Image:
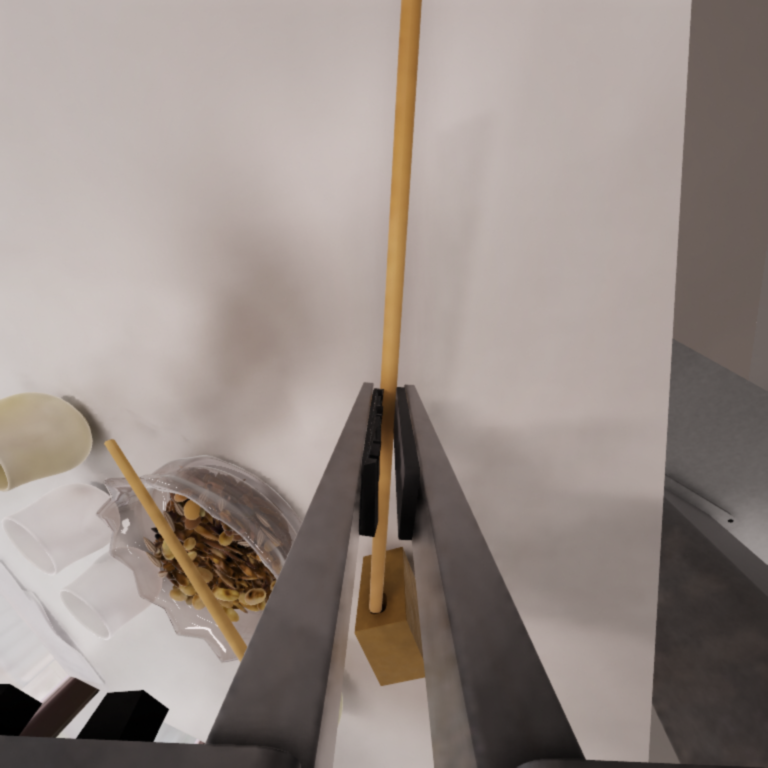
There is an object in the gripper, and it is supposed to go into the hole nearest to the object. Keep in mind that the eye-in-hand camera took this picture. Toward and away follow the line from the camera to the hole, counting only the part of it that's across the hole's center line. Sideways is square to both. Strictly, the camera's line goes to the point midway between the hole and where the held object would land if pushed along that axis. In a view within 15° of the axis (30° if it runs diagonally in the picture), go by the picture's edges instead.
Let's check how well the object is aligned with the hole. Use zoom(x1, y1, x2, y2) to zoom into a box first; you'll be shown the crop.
zoom(310, 550, 410, 650)
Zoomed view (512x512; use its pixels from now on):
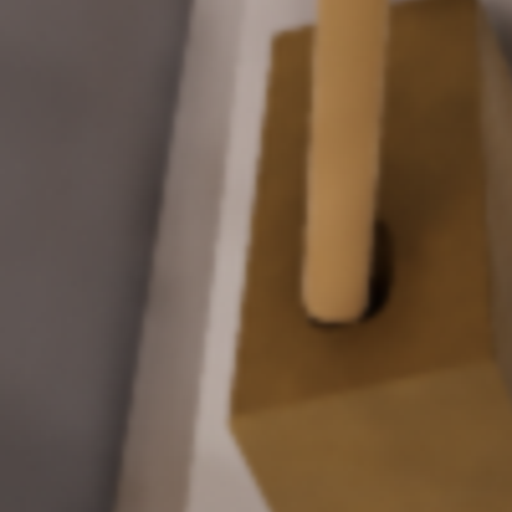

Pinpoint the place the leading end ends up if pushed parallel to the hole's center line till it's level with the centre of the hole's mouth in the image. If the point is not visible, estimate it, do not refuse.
(341, 301)

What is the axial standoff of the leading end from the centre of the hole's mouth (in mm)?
2 mm

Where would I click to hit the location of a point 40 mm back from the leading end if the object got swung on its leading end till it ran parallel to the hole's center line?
(205, 1)

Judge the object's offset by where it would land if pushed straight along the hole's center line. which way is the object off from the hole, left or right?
left

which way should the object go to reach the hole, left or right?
right

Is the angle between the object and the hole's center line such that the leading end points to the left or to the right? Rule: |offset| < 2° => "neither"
Left

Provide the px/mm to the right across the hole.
10.0

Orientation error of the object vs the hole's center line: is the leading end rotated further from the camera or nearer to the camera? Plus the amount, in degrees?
Further, 16°

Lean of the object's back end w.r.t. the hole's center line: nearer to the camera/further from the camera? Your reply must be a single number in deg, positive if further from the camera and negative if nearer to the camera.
-16

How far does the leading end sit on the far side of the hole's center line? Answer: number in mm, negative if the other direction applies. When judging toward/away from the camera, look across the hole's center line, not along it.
-2

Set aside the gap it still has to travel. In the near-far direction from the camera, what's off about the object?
It's too near the camera.

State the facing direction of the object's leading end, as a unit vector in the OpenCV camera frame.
[-0.05, 0.94, 0.34]

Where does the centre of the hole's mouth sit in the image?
(348, 272)

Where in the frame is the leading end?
(335, 288)
